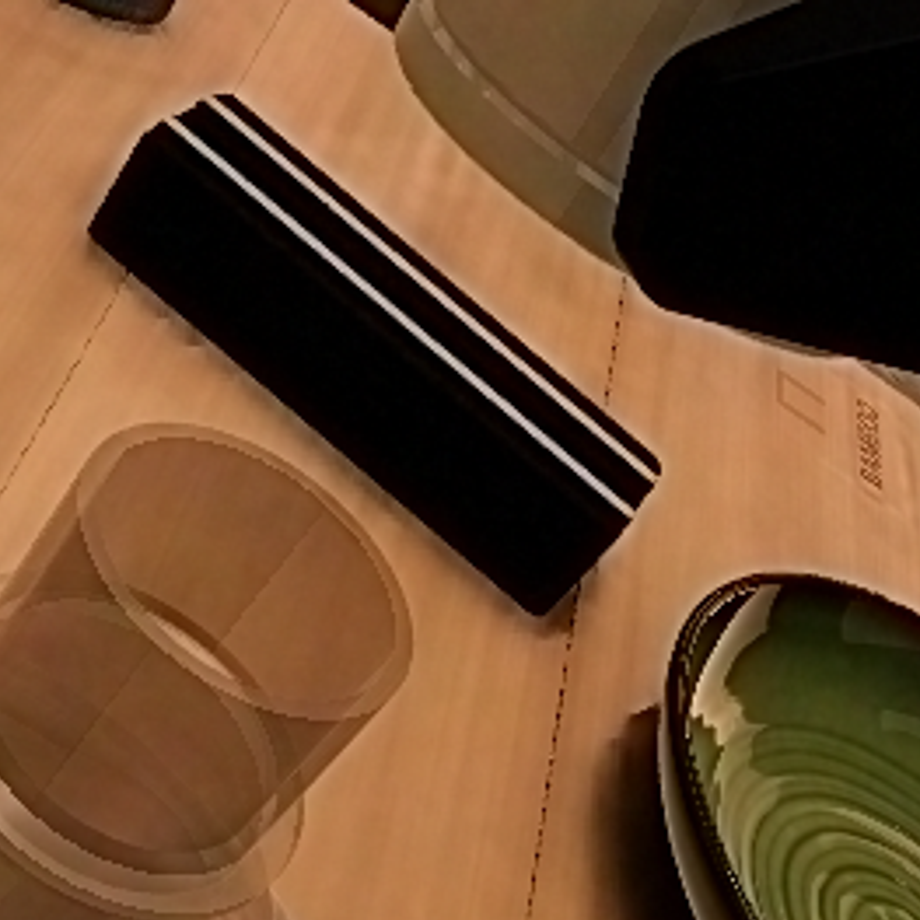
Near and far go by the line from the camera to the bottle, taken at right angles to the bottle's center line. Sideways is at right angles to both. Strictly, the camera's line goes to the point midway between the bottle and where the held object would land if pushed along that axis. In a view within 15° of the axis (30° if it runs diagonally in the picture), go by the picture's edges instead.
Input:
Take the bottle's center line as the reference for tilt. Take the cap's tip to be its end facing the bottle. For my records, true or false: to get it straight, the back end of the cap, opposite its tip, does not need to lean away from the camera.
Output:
True

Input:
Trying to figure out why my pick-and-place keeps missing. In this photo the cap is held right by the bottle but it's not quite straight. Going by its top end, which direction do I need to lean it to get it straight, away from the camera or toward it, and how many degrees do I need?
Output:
Toward the camera, 5°

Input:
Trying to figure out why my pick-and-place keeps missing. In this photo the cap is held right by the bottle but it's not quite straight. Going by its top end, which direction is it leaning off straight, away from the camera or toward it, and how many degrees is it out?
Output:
Away from the camera, 5°

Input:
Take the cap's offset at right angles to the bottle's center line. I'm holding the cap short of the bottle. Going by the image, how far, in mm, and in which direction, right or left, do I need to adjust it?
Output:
3.9 mm, left

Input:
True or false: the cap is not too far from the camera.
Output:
False

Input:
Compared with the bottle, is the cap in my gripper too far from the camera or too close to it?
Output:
It's too far from the camera.

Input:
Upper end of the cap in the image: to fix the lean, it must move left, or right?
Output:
right

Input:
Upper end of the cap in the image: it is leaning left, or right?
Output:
left
